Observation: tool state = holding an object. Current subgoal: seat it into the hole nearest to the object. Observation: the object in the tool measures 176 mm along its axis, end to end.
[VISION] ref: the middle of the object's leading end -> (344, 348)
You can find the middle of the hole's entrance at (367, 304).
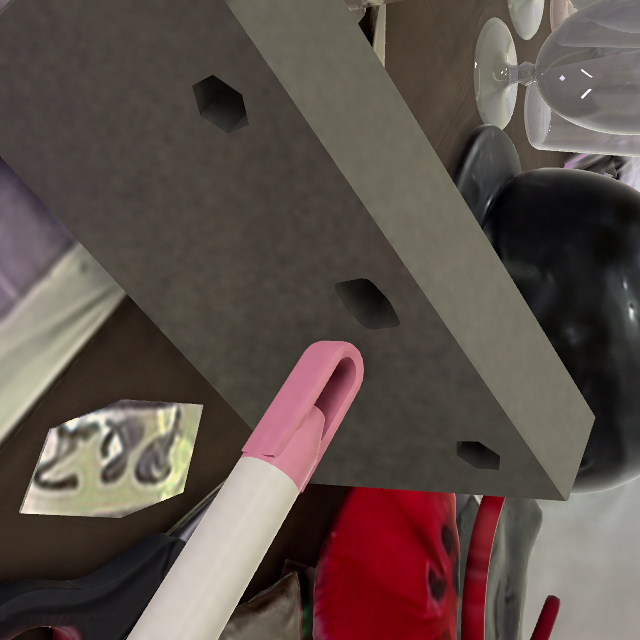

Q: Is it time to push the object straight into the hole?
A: No. Move the object 2.0 mm farther from the camera. Then guide it straight in.
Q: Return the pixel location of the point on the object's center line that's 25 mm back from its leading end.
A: (288, 443)
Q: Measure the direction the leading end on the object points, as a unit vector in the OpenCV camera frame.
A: [0.45, -0.71, 0.54]
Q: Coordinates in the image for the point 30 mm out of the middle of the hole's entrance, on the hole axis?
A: (304, 408)
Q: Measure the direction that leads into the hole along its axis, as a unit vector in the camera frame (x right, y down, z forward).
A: [0.45, -0.70, 0.55]
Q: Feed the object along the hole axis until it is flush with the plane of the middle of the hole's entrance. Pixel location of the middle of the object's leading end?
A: (372, 301)
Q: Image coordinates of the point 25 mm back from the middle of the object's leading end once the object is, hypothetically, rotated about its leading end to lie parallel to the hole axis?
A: (288, 443)
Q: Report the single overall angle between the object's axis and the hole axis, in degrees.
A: 0
